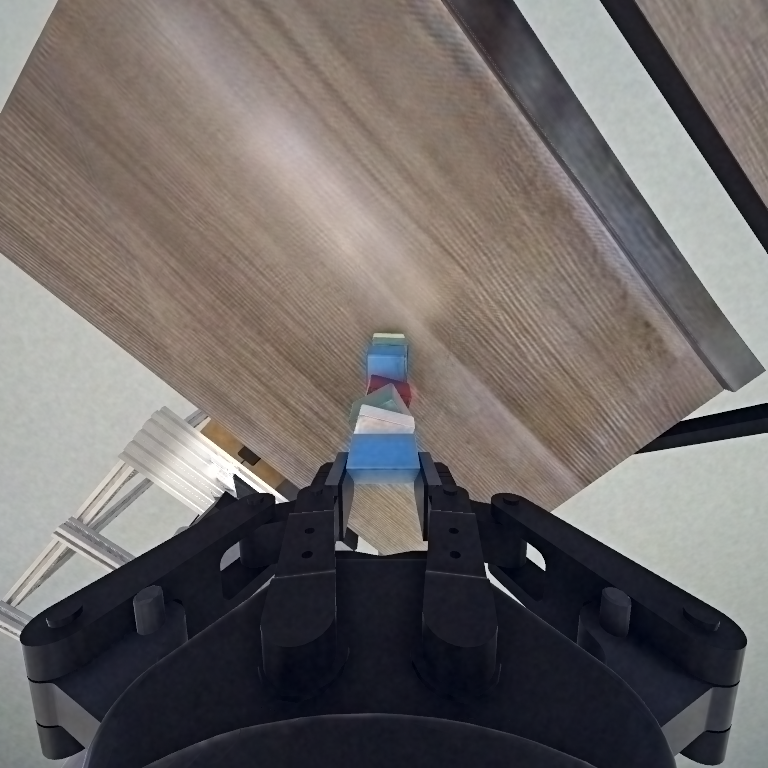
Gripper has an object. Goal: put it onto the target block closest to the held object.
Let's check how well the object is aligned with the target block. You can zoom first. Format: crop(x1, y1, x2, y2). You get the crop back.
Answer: crop(310, 370, 470, 530)
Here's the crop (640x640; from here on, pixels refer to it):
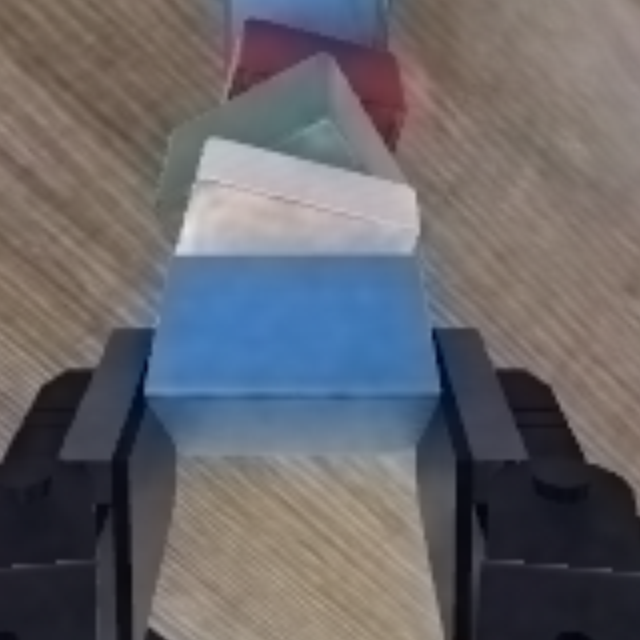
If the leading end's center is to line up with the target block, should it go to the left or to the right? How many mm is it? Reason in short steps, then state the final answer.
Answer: Leading end at [296, 351], target block at [282, 297]
Gap along the axis ≈ 17.4 mm
Pushed straight on, it lands at [297, 283]
Its miss has a component of 14.7 px to the right
Scale that way ≈ 7.4 px/mm
Offset = 14.7 / 7.4 = 2.0 mm
=> left, 2.0 mm
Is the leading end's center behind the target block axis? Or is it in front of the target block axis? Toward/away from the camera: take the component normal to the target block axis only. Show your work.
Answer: Leading end at [296, 351], target block at [282, 297]
Gap along the axis ≈ 17.4 mm
Pushed straight on, it lands at [297, 283]
Its miss has a component of 14.4 px toward the viewer
Scale that way ≈ 6.6 px/mm
Offset = 14.4 / 6.6 = 2.2 mm
=> in front
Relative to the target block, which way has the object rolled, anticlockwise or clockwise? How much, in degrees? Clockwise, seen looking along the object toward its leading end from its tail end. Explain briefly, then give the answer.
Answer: Across its leading end, its midline runs from [175, 352] to [416, 351]
Matched to the target block, that would run from [178, 324] to [411, 379]
So it's rolled about 16° anticlockwise
=> anticlockwise, 16 degrees
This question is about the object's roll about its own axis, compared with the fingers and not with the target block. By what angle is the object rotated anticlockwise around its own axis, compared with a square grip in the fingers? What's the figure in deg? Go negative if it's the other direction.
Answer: 0
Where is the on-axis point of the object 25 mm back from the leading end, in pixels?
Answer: [294, 482]
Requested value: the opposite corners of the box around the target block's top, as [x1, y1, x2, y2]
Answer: [147, 174, 422, 412]
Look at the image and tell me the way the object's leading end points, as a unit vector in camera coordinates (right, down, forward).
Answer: [0.01, -0.34, 0.94]
